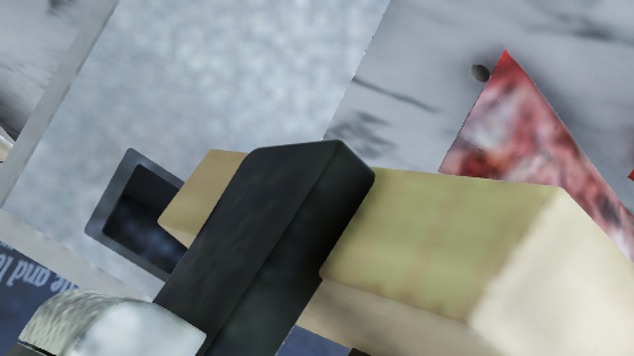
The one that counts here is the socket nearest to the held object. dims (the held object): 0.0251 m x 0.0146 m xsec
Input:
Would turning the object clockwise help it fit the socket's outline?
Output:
No.
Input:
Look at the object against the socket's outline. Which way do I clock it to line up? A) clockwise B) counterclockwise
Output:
B
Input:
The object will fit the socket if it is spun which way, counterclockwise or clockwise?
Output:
counterclockwise
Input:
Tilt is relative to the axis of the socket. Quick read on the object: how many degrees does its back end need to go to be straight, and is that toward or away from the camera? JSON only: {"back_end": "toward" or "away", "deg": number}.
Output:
{"back_end": "away", "deg": 3}
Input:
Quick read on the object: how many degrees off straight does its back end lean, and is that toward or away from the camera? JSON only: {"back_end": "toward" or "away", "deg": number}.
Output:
{"back_end": "toward", "deg": 3}
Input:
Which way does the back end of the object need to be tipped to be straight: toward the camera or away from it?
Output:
The back end needs to be tipped away from the camera.
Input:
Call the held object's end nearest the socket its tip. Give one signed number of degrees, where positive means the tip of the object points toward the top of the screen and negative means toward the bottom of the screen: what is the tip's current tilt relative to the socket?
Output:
11
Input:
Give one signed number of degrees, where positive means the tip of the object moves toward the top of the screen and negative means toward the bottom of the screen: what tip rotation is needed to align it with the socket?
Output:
-11
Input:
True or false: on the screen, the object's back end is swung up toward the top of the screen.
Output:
False
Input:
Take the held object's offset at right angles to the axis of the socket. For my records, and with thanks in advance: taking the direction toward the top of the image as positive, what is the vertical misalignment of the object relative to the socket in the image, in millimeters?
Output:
-2 mm
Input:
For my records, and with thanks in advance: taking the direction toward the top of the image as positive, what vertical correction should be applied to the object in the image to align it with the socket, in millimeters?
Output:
+2 mm
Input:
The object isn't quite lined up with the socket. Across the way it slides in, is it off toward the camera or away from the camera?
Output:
toward
